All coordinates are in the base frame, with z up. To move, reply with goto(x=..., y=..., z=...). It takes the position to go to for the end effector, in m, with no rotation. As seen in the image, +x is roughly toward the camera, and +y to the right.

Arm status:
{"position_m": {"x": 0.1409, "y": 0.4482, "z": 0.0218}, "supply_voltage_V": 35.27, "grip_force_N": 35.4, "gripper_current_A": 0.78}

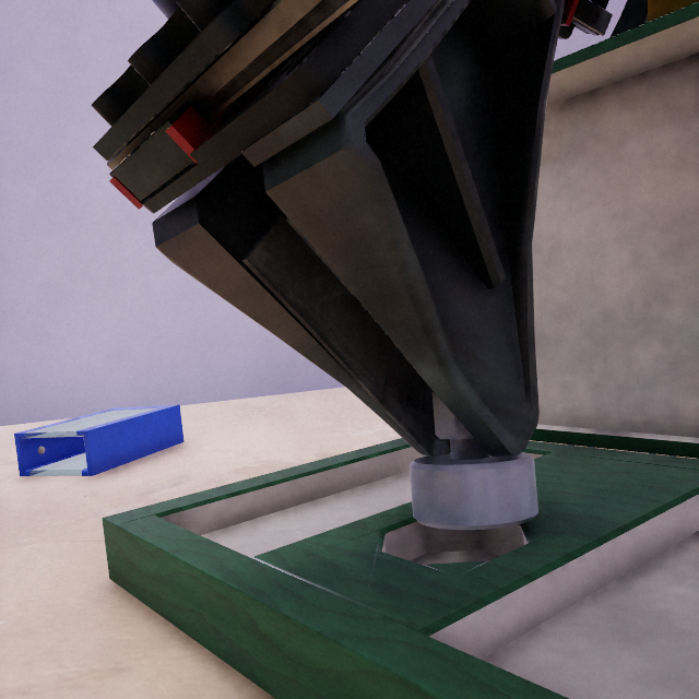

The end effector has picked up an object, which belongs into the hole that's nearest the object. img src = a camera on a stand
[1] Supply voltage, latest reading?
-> 35.27 V

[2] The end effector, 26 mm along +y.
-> goto(x=0.1409, y=0.4742, z=0.0218)
